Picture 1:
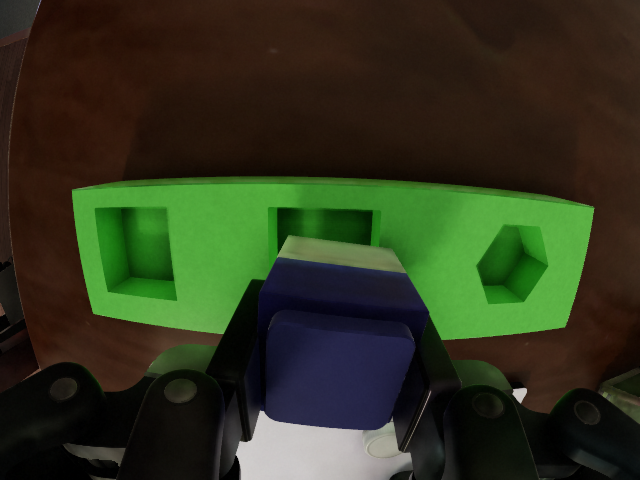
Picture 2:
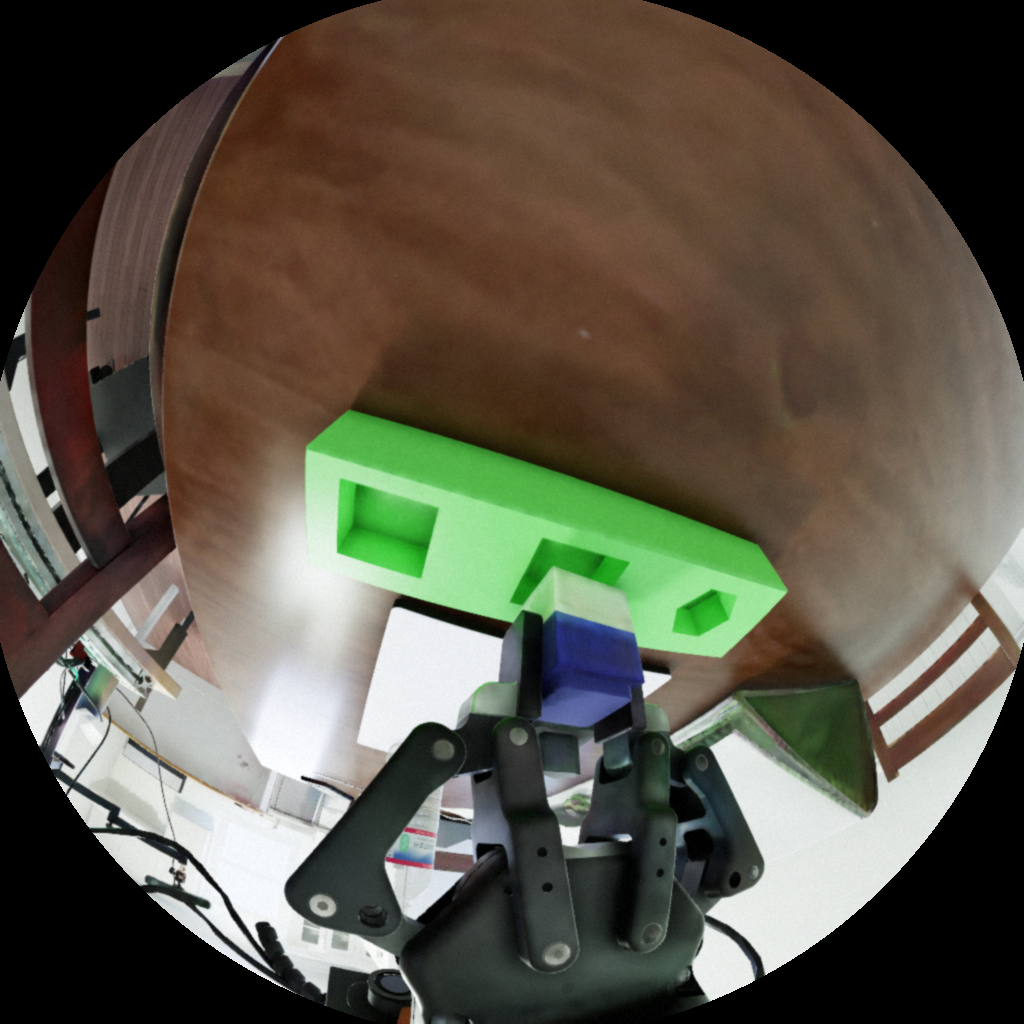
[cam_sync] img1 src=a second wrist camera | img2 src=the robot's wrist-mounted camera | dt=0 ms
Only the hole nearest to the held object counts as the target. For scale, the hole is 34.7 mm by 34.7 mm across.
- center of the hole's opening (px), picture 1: (322, 262)
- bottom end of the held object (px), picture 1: (333, 289)
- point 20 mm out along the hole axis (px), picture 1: (321, 288)
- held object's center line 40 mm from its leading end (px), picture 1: (334, 374)
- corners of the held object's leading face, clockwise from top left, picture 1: (288, 234), (392, 248), (372, 335), (279, 324)
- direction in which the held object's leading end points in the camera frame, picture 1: [0.04, -0.28, 0.96]
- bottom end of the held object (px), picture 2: (568, 604)
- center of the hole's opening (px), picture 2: (568, 583)
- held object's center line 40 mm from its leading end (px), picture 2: (575, 699)
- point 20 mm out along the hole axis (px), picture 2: (572, 626)
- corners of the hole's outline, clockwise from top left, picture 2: (542, 537), (630, 562), (587, 619), (509, 602)
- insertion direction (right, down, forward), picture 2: [0.03, -0.57, 0.82]
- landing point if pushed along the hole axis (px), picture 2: (567, 598)
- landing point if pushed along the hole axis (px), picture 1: (333, 285)

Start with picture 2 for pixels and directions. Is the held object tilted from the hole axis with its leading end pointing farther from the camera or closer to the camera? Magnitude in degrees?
closer, 0.9°

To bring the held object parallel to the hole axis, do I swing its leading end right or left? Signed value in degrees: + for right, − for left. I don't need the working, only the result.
-1.0

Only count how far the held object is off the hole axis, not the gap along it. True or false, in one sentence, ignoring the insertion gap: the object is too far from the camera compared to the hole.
True, it is too far from the camera.

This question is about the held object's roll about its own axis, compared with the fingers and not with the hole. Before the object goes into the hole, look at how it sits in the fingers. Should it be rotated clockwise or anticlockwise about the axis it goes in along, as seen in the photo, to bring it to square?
It should be rotated anticlockwise.

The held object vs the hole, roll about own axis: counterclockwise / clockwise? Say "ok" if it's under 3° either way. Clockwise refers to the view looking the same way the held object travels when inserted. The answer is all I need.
clockwise

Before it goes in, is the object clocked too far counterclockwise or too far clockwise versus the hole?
clockwise

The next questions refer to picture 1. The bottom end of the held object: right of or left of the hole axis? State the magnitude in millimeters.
right, 3.3 mm

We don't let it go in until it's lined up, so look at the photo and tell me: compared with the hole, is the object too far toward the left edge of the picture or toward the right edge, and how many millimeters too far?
Toward the right edge, 3.3 mm

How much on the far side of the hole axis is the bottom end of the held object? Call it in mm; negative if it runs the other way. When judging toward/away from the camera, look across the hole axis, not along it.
7.8

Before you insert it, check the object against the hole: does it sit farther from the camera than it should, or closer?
Farther
